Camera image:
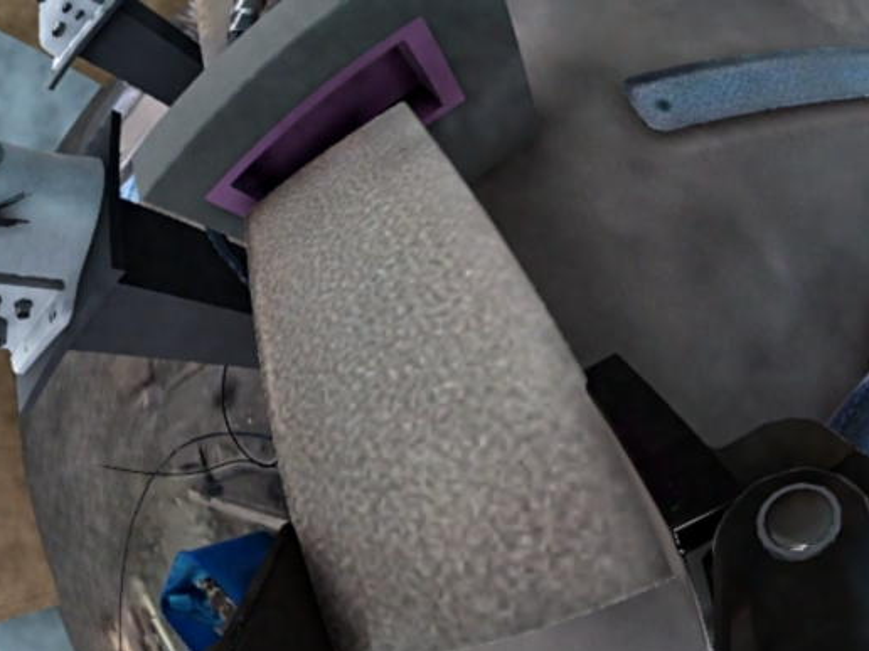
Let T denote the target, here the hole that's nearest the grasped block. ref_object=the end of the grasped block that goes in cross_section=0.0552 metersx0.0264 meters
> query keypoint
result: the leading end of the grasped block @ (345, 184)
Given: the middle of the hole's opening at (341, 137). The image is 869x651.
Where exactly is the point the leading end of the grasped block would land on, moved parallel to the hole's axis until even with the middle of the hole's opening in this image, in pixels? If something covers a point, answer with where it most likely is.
(333, 166)
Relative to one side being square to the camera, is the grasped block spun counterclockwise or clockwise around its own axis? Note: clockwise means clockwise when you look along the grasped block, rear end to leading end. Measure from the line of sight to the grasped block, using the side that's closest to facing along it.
Counterclockwise
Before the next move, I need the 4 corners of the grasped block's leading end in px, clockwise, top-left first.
(243, 214), (404, 98), (446, 162), (300, 257)
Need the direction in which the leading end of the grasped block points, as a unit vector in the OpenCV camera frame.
[-0.31, -0.87, 0.39]
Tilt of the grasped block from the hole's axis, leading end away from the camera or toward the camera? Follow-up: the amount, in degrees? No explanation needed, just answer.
14.6° away
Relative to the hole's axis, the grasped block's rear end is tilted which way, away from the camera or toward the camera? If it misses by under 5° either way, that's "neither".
Toward
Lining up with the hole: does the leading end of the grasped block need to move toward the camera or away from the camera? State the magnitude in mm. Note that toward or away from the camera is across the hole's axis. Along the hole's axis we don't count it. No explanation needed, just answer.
8.5 mm toward
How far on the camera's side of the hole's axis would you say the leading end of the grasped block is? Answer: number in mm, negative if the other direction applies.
-8.5
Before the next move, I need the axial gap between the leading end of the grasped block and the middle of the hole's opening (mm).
8.9
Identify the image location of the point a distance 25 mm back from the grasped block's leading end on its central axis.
(362, 239)
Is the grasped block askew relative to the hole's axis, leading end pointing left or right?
Right
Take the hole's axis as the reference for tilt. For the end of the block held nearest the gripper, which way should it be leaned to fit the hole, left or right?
right
